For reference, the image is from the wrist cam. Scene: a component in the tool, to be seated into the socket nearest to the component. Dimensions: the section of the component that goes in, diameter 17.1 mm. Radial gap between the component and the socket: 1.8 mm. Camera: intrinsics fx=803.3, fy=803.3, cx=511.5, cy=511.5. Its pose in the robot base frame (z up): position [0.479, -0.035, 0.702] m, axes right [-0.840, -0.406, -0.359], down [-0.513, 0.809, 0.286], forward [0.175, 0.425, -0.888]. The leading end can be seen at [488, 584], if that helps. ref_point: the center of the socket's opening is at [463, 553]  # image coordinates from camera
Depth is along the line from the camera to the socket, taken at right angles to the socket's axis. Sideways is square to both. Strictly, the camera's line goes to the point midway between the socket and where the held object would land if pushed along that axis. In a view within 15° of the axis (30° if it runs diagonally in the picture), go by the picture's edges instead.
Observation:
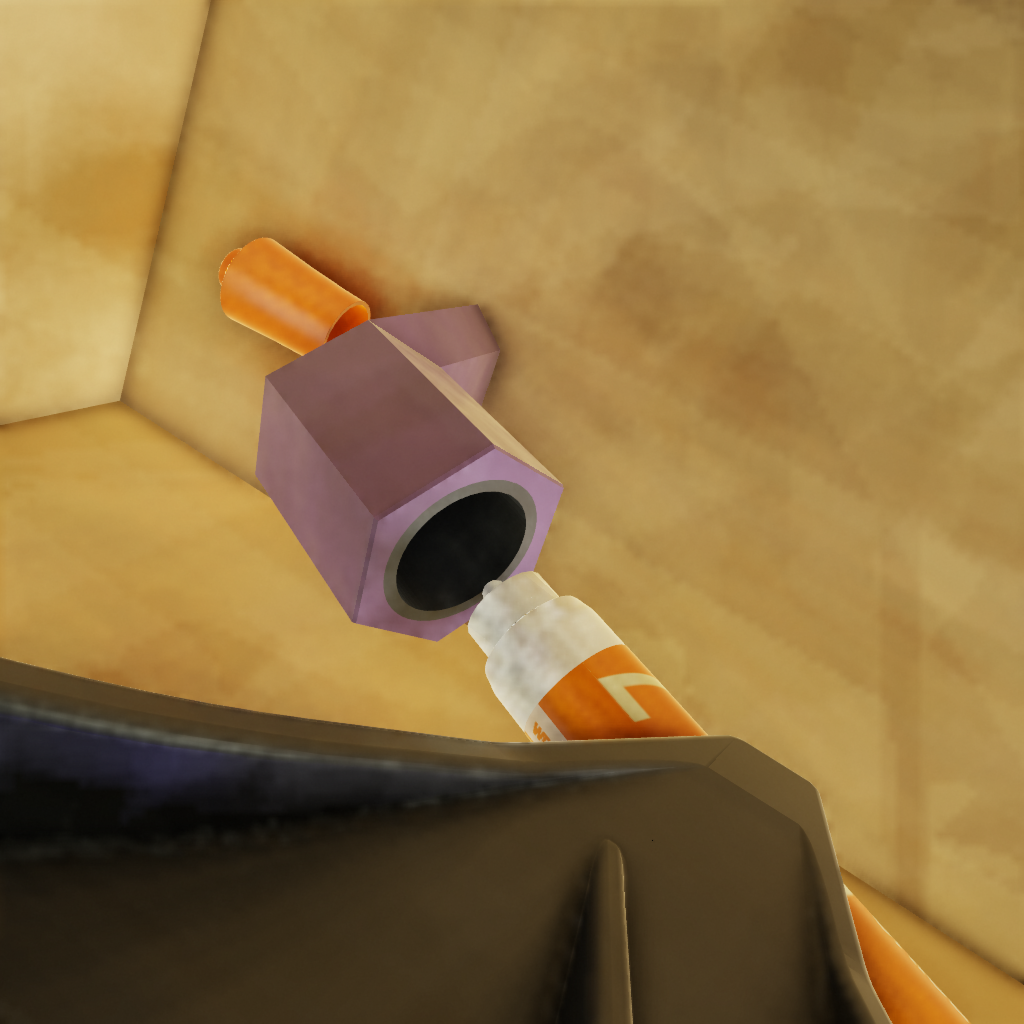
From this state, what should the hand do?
Swing the component's back end 7.4° closer to the camera, pivoting on its leading end. Move the component 4.7 mm closer to the camera. Then slide it straight in.
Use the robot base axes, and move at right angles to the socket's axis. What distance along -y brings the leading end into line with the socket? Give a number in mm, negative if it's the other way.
+3.0
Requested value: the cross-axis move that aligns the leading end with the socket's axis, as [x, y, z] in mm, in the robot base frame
[1.8, -3.0, 3.2]
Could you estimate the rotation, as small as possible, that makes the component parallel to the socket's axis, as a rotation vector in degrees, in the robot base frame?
[2, 6, 4]
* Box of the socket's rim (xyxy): [396, 491, 526, 610]
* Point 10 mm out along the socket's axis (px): [503, 600]
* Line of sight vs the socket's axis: 53.8°
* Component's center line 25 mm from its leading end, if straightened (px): [598, 715]
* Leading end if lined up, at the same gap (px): [476, 568]
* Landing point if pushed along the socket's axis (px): [475, 569]
